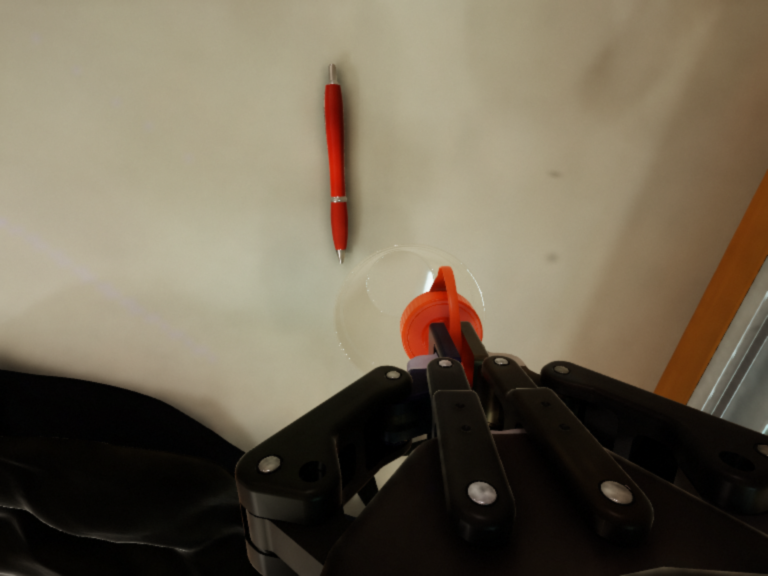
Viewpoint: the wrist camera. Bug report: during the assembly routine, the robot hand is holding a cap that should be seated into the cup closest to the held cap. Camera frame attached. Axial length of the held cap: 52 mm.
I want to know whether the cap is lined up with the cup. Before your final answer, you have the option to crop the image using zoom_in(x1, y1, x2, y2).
zoom_in(290, 110, 610, 430)
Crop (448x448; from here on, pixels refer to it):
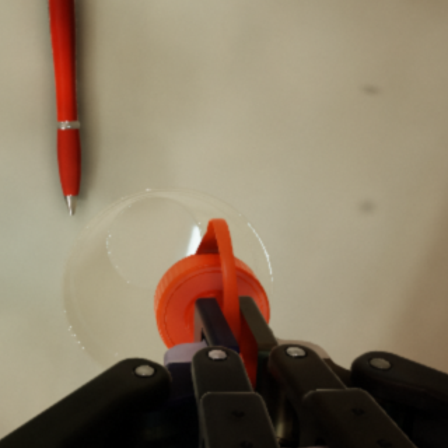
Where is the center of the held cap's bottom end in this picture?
[208, 300]
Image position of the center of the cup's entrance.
[167, 293]
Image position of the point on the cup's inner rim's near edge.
[134, 197]
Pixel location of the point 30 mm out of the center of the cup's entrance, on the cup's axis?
[174, 322]
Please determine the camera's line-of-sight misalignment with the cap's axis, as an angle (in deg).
24
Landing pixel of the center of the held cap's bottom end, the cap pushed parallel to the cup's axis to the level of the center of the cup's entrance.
[198, 278]
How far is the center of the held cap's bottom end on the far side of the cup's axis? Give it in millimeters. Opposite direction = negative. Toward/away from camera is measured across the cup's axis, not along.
-2.0
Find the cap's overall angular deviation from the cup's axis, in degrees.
1
